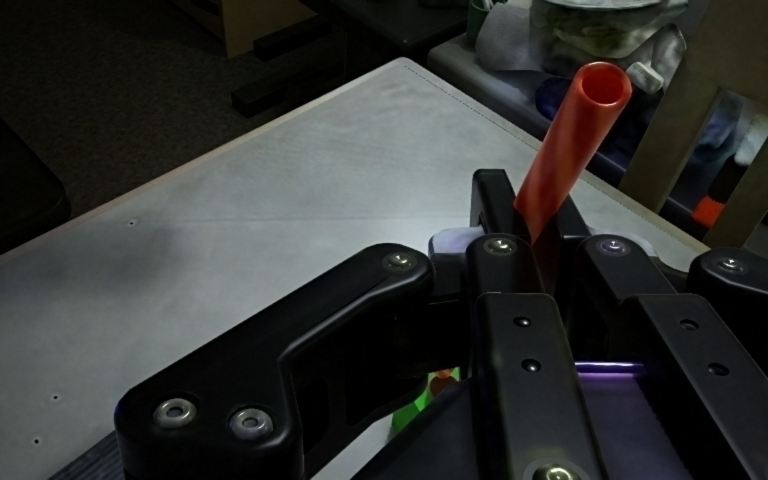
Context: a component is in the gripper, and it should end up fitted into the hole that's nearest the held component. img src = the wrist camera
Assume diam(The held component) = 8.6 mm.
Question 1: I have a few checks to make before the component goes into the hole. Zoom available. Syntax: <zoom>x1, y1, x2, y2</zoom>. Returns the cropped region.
<zoom>390, 320, 490, 420</zoom>
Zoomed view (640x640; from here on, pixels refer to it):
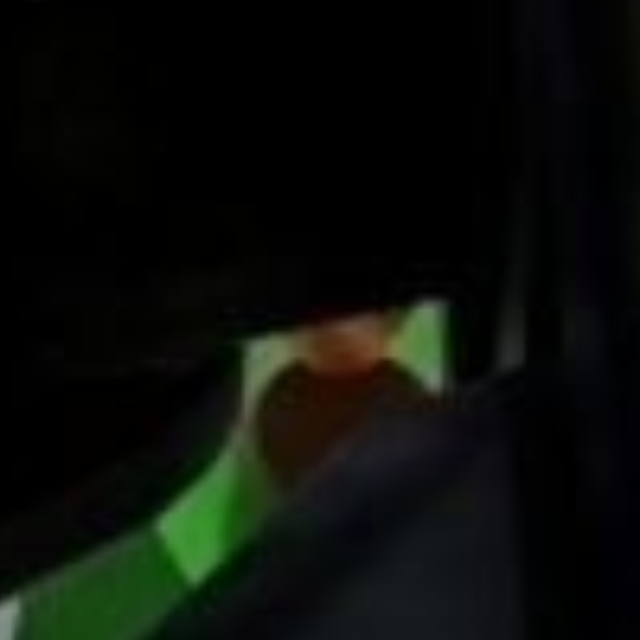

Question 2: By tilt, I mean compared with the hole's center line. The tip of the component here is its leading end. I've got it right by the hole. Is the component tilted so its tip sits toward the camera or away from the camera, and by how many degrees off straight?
Tip away from the camera, 22°

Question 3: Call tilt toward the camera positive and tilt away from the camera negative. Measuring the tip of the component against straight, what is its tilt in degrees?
-22°

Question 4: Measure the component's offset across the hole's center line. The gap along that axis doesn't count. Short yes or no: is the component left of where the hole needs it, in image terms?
Yes

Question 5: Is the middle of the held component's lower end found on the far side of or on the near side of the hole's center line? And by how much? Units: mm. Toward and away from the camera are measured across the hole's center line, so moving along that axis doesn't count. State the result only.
far side, 5.1 mm

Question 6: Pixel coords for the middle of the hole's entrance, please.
[351, 433]

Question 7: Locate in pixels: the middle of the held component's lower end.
[337, 313]

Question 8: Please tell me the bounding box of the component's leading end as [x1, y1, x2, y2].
[276, 251, 399, 374]

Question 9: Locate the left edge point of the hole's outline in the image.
[256, 406]

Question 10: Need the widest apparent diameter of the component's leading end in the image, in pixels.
126 px

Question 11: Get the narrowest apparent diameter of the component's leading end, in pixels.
121 px

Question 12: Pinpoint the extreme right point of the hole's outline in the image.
[448, 459]

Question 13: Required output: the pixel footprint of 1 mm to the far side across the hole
12.4

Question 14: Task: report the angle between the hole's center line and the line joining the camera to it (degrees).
32°

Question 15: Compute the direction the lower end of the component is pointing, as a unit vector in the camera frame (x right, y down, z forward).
[-0.03, 0.35, 0.94]

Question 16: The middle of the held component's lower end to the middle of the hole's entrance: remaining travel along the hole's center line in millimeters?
6.2 mm

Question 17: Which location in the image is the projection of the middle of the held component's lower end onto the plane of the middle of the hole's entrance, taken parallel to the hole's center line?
[325, 361]

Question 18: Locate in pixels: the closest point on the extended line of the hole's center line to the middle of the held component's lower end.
[364, 385]
